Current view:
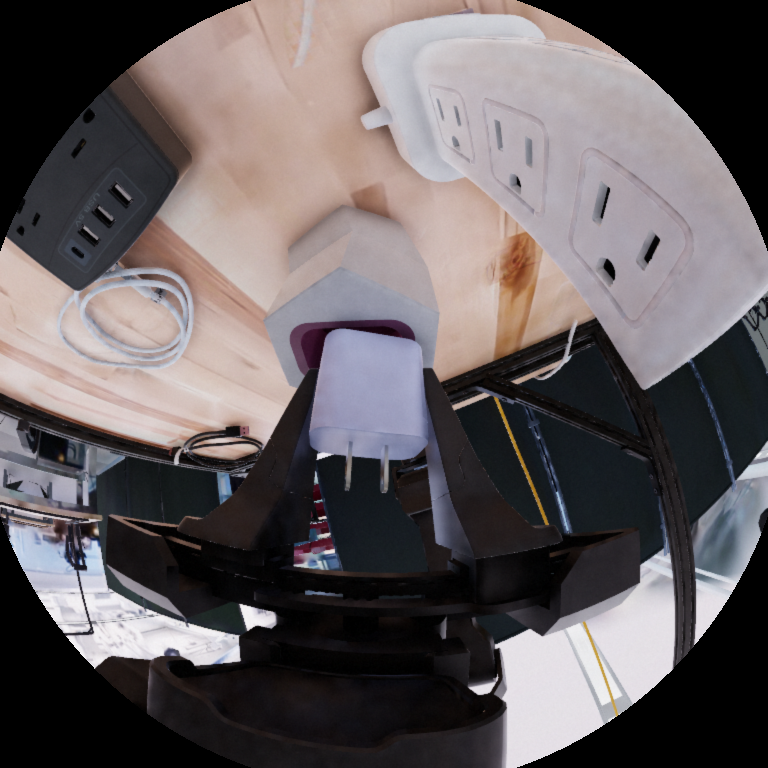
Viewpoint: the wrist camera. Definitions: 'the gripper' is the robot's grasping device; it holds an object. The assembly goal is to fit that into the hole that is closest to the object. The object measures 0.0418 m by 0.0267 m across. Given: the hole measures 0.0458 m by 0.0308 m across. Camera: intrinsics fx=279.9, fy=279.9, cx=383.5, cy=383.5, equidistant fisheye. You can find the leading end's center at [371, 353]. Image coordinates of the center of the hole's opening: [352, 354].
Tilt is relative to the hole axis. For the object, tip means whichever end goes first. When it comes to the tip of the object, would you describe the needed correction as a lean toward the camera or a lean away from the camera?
Away
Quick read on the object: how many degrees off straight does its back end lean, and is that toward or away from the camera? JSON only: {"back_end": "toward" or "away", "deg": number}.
{"back_end": "away", "deg": 7}
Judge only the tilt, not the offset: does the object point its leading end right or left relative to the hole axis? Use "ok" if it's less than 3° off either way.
ok
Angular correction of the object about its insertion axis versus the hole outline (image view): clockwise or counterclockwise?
counterclockwise
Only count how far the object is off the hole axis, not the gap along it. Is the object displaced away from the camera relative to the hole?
No
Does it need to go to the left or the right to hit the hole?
left
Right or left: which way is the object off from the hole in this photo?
It's off to the right.
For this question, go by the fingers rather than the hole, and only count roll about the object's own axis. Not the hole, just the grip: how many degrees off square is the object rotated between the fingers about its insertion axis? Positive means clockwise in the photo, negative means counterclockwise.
13°
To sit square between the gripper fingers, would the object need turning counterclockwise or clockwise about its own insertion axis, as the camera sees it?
Counterclockwise
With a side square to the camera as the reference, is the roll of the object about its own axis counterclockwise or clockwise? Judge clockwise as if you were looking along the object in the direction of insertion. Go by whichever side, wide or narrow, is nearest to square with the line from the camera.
Clockwise
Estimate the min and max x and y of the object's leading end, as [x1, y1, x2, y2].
[324, 328, 421, 375]
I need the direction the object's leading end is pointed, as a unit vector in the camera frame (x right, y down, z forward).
[0.01, -0.83, 0.56]
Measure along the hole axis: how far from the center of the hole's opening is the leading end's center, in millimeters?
2 mm
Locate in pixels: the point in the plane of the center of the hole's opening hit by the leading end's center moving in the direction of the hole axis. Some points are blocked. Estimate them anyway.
[371, 350]
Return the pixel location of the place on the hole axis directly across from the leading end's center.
[352, 357]
